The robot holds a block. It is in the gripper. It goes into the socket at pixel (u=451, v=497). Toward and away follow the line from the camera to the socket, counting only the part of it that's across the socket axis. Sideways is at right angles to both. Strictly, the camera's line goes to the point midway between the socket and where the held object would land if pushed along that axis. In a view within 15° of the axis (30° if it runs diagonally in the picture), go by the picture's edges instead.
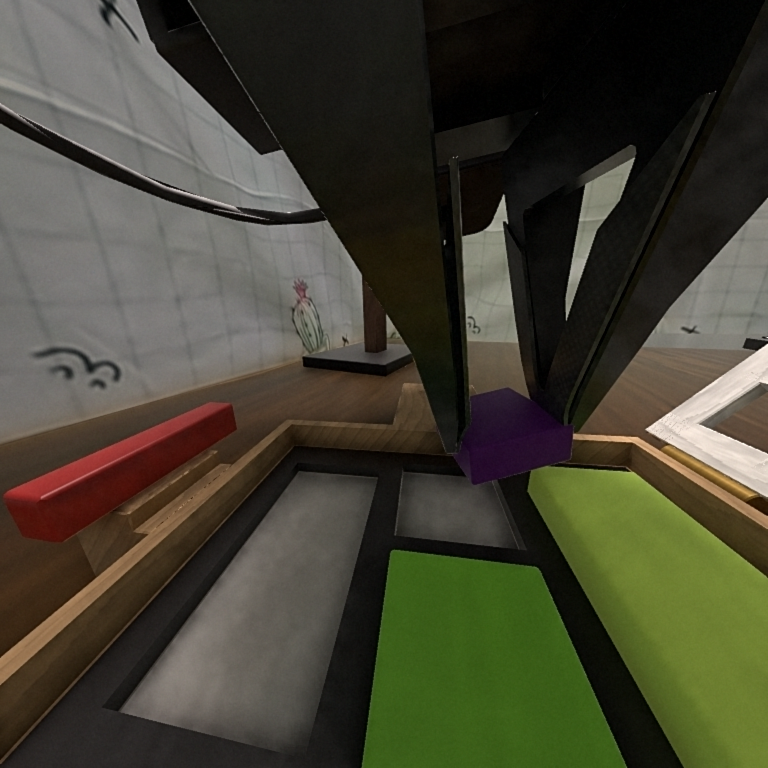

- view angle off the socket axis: 50°
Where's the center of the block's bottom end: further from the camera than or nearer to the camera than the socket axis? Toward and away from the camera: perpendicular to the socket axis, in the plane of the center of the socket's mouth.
further
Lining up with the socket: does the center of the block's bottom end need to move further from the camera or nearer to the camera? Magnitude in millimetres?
nearer, 13.4 mm
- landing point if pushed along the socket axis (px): (490,477)
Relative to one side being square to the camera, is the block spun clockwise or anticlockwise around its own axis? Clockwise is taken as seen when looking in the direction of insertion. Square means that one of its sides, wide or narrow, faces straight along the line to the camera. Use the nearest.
anticlockwise
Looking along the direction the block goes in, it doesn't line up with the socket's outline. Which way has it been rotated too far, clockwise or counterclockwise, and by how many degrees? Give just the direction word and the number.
counterclockwise 16
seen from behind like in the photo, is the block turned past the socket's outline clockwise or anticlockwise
anticlockwise
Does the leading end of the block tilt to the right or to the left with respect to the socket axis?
right
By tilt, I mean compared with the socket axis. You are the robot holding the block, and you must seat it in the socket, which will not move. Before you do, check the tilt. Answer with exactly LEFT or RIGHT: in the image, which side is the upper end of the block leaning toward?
LEFT
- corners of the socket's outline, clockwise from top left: (402,463), (492,469), (527,550), (393,535)
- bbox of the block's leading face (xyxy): [436, 414, 572, 487]
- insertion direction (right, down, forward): [0.02, 0.96, 0.29]
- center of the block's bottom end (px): (494,444)
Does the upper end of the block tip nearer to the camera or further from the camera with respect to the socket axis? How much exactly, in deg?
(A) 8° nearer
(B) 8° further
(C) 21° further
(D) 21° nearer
A
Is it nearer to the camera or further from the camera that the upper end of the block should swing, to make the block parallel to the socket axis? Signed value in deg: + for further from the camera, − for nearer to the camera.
8
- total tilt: 11°
